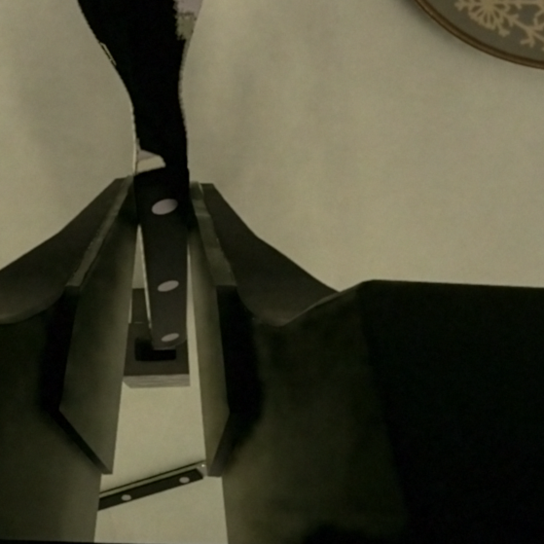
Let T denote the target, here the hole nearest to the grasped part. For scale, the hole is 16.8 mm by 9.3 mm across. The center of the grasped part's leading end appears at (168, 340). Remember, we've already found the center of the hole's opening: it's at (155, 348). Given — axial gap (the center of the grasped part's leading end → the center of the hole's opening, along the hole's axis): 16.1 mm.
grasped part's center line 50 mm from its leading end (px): (166, 288)
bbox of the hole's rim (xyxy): [134, 335, 176, 361]
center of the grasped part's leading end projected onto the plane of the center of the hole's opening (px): (170, 347)
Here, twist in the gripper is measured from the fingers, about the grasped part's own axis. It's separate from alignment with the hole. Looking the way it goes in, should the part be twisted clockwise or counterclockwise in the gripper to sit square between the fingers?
It should be twisted clockwise in the gripper.
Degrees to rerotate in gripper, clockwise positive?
+16°
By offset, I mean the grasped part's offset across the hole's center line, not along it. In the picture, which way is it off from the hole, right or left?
right
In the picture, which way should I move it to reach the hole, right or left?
left
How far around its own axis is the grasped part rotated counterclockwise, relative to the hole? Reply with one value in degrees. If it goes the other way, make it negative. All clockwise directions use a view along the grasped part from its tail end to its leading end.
13
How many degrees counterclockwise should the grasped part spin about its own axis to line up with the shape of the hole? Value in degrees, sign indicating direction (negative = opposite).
-13
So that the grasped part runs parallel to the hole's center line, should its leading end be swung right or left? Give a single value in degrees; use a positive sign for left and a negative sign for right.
-1
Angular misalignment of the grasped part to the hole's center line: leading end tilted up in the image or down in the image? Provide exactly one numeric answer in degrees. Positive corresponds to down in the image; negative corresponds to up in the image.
10
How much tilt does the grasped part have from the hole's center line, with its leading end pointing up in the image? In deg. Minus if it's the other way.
-10
